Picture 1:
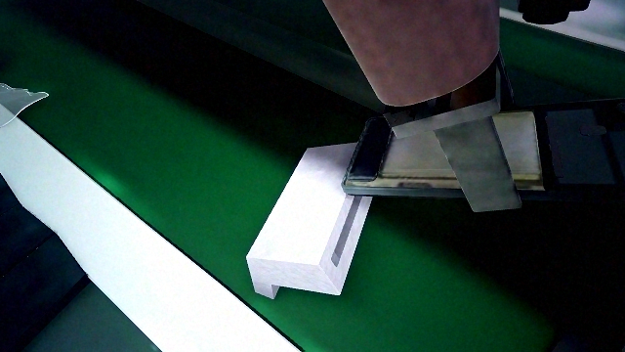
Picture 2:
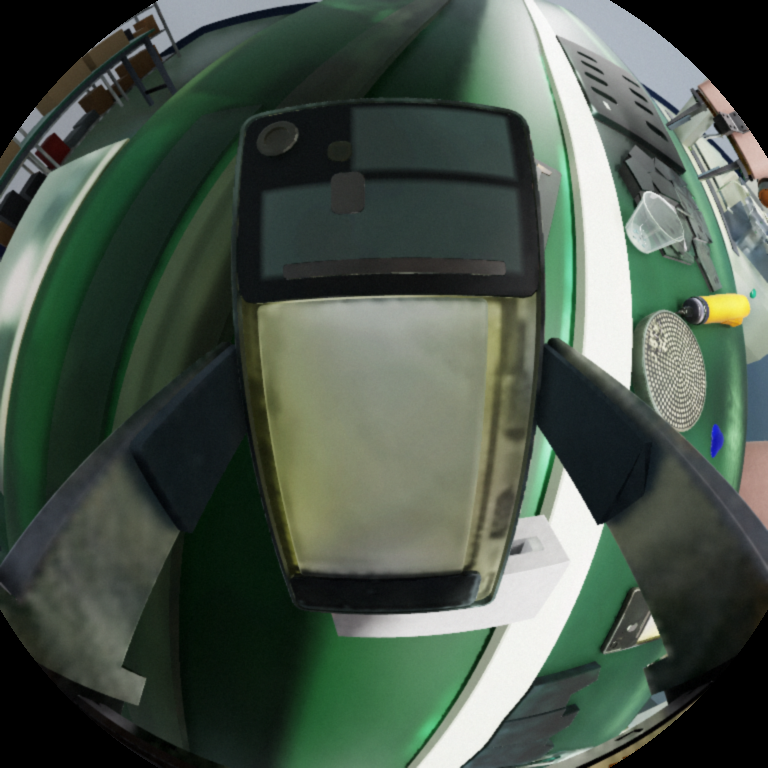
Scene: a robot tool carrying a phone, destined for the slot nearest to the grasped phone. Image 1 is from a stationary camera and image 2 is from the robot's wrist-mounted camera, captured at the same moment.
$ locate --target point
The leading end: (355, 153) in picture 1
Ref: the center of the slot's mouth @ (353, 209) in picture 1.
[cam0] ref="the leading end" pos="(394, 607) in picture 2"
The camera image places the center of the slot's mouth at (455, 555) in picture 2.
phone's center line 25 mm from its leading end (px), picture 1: (390, 152)
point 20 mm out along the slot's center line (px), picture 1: (379, 209)
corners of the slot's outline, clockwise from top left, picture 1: (365, 168), (369, 176), (339, 259), (334, 251)
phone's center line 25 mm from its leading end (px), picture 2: (394, 567)
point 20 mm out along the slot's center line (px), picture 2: (461, 526)
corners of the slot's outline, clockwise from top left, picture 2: (371, 551), (527, 538), (533, 551), (370, 566)
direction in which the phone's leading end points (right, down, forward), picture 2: [0.02, 0.97, 0.24]
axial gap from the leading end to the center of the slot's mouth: 3.6 mm
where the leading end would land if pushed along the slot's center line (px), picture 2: (394, 611)
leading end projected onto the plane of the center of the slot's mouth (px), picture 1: (351, 153)

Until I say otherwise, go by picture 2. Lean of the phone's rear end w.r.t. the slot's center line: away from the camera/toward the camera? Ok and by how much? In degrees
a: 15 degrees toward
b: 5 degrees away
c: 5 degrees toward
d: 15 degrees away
b

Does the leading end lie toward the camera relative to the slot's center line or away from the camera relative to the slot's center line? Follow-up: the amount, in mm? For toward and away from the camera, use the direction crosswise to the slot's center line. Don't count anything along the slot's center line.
toward, 34.7 mm

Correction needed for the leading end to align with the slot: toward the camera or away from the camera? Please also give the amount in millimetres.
away, 34.7 mm

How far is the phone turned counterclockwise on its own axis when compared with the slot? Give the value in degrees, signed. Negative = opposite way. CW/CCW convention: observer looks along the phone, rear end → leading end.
0

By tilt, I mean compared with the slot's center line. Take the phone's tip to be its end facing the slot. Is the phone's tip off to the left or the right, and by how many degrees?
The right, 3°

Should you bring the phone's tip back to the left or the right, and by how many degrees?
The left, 3°
